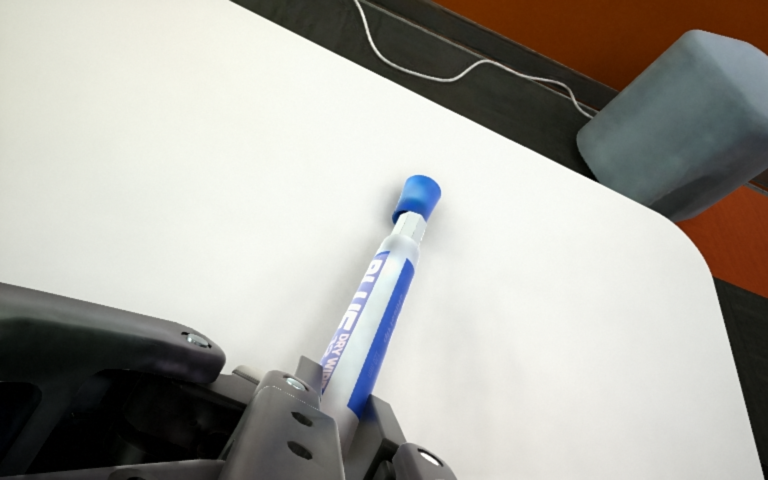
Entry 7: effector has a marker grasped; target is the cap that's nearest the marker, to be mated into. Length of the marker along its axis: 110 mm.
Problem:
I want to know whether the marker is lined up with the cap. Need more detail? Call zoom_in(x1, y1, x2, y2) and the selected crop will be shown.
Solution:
zoom_in(330, 120, 500, 290)
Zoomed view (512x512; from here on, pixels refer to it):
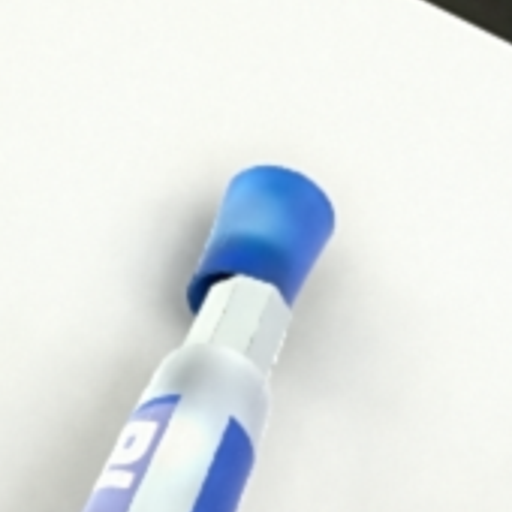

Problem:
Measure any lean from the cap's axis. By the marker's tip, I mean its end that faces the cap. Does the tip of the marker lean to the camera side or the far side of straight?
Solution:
It leans to the far side, by 10.9°.

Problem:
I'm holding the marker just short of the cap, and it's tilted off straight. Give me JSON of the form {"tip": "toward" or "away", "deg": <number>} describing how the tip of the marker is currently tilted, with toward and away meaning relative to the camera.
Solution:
{"tip": "away", "deg": 10.9}

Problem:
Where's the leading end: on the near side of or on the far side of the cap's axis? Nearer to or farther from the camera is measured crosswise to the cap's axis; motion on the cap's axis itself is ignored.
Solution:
Near side

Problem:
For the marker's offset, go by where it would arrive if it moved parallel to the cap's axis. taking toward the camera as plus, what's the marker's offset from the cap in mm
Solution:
+10.2 mm

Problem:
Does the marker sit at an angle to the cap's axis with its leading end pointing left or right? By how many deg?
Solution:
Left, 0.3°

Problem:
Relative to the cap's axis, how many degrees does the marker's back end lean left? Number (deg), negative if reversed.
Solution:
-0.3

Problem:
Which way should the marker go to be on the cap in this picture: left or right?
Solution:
left

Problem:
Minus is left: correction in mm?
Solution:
-2.1 mm

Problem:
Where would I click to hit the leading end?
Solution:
[248, 313]

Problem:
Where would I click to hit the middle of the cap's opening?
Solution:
[235, 307]

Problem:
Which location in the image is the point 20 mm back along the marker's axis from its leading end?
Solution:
[211, 397]

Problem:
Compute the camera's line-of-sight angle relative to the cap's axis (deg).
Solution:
48.1°

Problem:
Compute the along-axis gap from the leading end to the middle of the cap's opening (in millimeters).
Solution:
9.2 mm

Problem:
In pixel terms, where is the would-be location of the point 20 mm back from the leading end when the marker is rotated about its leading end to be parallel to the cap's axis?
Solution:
[202, 414]

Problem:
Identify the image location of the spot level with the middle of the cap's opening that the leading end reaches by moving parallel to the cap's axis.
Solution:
[267, 270]
